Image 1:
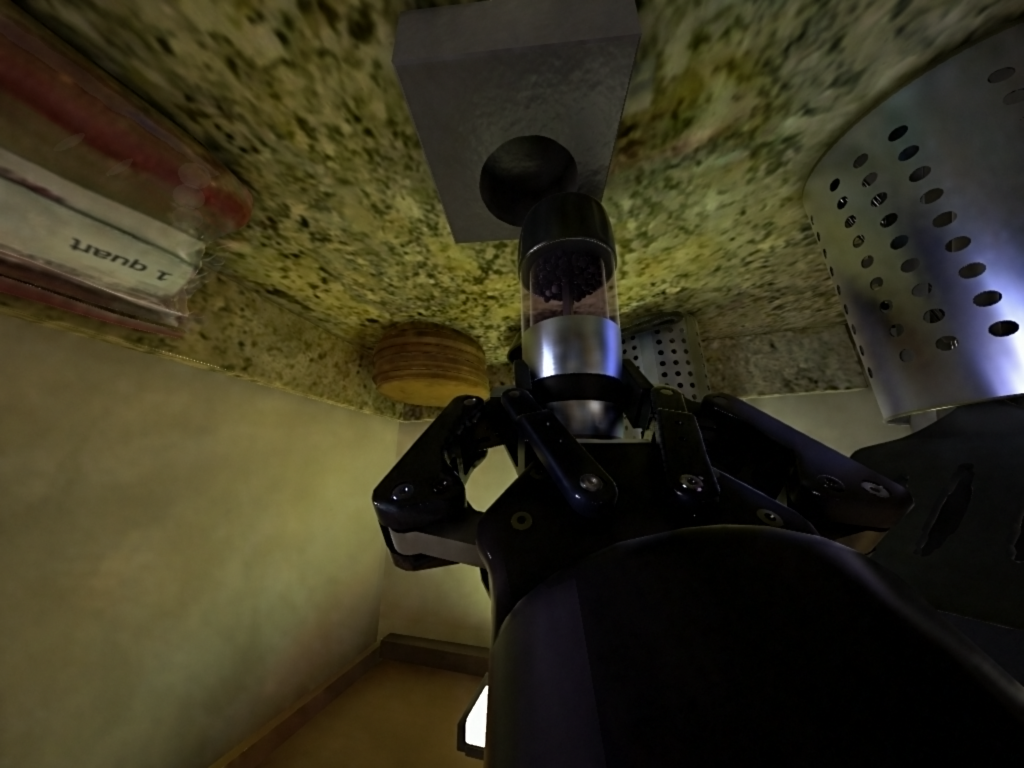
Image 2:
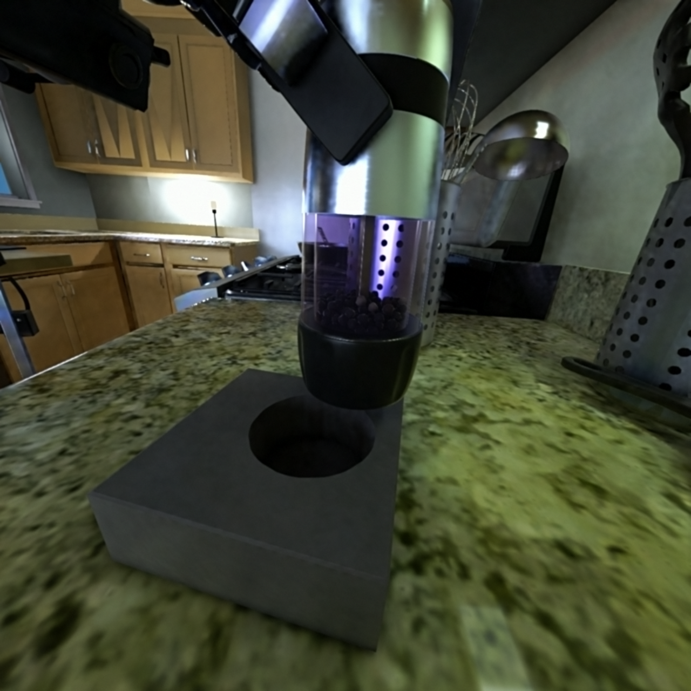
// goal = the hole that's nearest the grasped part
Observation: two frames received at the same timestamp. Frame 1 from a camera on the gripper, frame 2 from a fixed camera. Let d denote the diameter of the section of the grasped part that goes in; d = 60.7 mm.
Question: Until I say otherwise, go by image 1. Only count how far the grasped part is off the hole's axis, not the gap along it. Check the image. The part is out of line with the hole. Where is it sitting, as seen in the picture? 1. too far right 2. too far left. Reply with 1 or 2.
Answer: 1

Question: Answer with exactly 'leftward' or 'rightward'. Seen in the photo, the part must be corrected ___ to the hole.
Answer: leftward

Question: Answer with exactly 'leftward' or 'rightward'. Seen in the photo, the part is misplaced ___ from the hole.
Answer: rightward

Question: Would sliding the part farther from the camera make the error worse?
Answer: Yes

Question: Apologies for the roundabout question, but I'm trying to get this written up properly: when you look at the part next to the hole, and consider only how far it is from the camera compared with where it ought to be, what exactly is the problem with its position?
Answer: It's too far from the camera
